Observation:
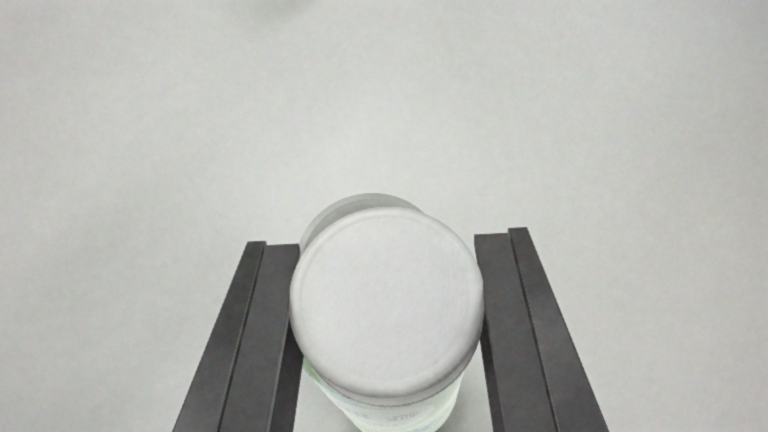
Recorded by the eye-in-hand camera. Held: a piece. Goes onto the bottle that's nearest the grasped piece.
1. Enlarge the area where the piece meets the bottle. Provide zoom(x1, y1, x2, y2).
zoom(200, 62, 570, 432)
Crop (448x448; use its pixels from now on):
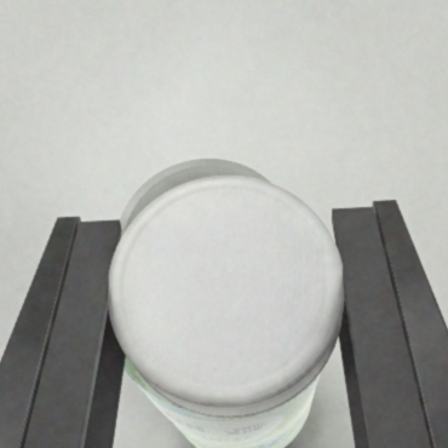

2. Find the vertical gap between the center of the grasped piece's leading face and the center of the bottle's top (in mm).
2 mm

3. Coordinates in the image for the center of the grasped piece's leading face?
[229, 301]

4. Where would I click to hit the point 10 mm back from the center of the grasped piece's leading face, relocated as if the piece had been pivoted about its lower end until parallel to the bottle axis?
[226, 286]

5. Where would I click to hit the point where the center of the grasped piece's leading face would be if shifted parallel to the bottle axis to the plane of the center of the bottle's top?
[229, 303]

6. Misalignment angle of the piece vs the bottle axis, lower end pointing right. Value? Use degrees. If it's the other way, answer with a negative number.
1

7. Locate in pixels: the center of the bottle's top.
[205, 241]

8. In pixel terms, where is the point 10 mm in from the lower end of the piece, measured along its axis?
[225, 286]

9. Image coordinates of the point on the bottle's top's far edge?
[187, 159]

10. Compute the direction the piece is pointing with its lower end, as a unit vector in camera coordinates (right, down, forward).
[0.07, 0.39, 0.92]

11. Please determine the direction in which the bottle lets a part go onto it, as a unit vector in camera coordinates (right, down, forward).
[0.06, 0.40, 0.92]

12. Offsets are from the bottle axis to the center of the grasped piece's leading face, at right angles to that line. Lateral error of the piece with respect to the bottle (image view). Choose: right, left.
Right

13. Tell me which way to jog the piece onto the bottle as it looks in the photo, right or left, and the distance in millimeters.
Left, 2 millimeters

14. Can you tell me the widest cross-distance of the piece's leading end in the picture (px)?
225 px

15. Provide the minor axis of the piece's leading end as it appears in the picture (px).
219 px

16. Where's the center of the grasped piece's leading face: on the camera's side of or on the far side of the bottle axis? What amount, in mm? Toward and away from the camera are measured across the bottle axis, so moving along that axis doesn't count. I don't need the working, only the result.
Camera's side, 13 mm

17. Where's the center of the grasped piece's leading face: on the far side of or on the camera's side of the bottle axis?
Camera's side

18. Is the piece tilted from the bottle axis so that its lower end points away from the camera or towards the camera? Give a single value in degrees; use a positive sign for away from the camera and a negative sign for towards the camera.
1

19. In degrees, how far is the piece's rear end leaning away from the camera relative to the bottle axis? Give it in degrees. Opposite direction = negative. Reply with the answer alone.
-1

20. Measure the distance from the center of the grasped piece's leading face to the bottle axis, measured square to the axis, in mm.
13 mm
